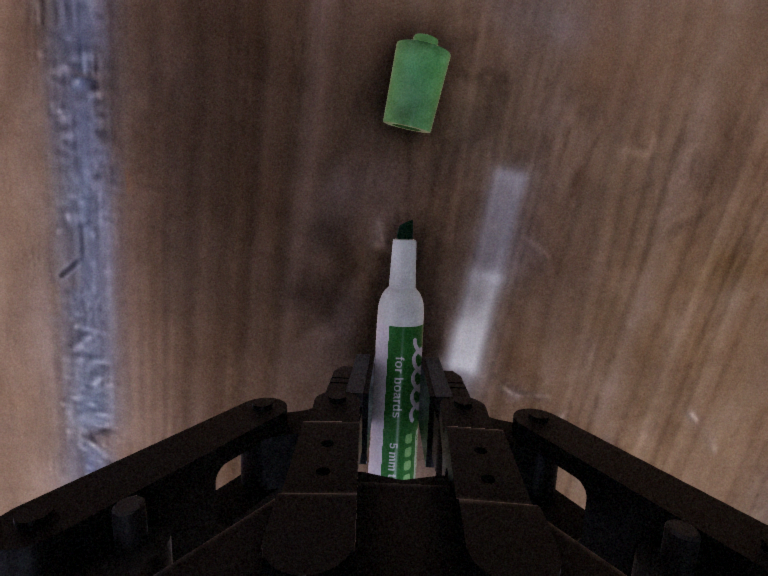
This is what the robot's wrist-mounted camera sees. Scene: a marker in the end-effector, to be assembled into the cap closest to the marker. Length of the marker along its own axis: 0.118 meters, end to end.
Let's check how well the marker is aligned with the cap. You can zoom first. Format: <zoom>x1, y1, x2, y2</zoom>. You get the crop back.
<zoom>320, 60, 570, 310</zoom>
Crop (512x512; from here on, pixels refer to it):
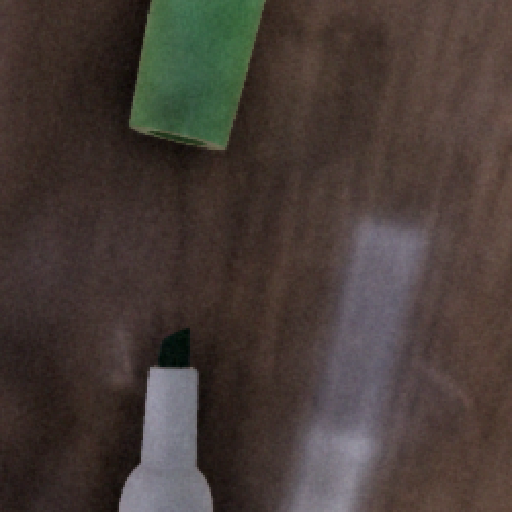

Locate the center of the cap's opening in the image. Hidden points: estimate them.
(177, 138)

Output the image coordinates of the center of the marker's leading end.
(180, 327)

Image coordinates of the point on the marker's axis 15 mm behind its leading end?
(175, 418)

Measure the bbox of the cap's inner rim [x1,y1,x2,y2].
[147, 130, 207, 145]

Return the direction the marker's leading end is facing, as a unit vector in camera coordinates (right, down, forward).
[0.05, -0.99, -0.15]

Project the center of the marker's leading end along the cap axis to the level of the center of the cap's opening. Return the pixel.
(222, 147)

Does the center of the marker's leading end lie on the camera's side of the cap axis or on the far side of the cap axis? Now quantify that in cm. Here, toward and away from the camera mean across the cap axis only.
Hard to tell from this view: somewhere between 1.30 cm to the camera's side and 0.20 cm to the far side. I'd look again from closer, or from another side.

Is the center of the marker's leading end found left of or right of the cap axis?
right

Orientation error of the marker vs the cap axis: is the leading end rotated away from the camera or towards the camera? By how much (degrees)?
7° away

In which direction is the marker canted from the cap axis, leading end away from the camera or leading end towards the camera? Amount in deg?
7° away

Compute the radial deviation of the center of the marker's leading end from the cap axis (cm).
0.74
